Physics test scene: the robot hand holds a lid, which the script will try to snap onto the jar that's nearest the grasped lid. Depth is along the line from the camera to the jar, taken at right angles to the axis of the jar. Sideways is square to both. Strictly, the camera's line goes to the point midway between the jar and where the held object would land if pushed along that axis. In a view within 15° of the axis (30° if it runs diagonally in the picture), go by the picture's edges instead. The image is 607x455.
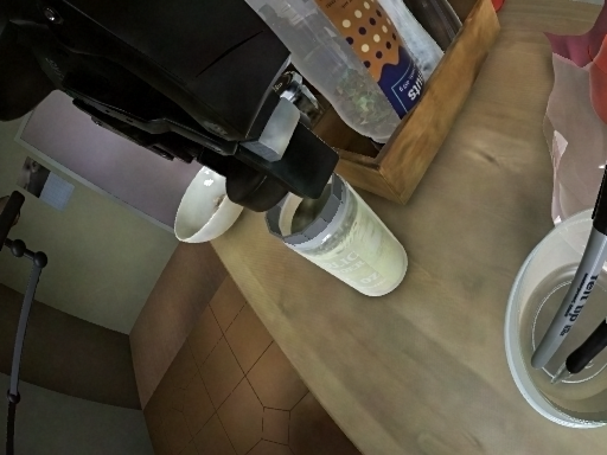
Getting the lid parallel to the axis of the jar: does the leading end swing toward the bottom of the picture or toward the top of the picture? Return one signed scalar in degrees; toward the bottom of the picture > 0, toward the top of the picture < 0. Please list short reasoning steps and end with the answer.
Leading end at [275, 160]
10 mm back along its center line: [258, 151]
If it were straight, that would be at [260, 148]
The difference has a component of 4.0 px toward the bottom of the picture
At about 2.23 px/mm, that's 4.0 / 2.23 = 1.8 mm
Its back end leans asin(1.8 / 10) = 10° that way, so its leading end points toward the top of the picture
Answer: 10
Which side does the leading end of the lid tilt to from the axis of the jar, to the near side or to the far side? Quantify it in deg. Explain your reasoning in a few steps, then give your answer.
Leading end at [275, 160]
10 mm back along its center line: [258, 151]
If it were straight, that would be at [260, 148]
The difference has a component of 0.4 px to the far side
At about 0.92 px/mm, that's 0.4 / 0.92 = 0.4 mm
Its back end leans asin(0.4 / 10) = 2° that way, so its leading end points to the near side
Answer: near side, 2 degrees
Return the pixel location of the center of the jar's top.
[296, 197]
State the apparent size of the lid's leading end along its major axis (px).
109 px
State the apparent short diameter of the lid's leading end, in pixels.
50 px
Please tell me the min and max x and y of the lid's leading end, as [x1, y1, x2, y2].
[245, 113, 314, 212]
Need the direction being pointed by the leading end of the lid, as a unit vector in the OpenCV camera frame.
[0.75, 0.30, 0.59]
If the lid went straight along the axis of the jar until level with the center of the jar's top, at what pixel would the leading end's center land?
[306, 186]
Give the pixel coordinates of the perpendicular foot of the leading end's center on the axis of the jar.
[265, 173]
